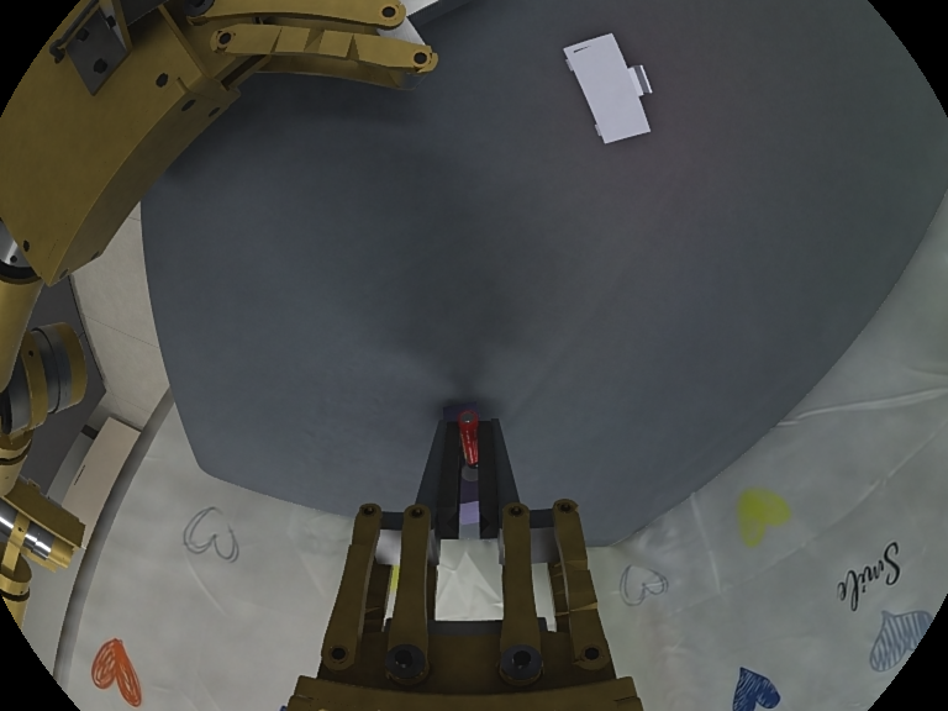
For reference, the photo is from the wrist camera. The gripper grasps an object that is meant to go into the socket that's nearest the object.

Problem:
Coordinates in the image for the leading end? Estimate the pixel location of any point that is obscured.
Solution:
[474, 463]

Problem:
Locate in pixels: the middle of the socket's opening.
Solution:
[472, 471]

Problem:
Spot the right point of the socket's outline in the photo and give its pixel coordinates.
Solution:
[481, 470]

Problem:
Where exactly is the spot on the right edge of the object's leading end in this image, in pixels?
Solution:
[482, 461]

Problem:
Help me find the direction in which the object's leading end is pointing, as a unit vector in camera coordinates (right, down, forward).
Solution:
[0.09, 0.76, 0.64]

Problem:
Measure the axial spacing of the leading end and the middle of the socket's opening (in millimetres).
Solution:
1 mm

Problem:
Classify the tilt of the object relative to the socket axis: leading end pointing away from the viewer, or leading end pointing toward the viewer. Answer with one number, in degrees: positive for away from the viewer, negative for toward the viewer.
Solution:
-1

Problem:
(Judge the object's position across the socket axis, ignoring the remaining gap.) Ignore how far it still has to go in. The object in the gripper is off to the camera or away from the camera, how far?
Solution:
Away from the camera, 5 mm.

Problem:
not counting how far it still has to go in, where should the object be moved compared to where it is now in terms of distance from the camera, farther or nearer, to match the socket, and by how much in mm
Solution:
nearer, 5 mm

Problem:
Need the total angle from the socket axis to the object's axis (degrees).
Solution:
1°
